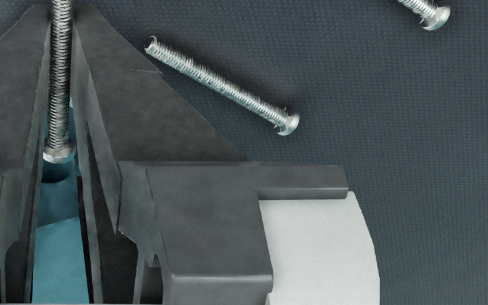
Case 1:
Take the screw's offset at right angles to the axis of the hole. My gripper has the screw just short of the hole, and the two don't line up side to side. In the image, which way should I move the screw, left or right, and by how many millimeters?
Left, 1.5 mm
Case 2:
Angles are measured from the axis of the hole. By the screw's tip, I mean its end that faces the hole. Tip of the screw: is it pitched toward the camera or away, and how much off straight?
Toward, 13°
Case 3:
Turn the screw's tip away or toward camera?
away
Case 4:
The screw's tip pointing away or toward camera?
toward
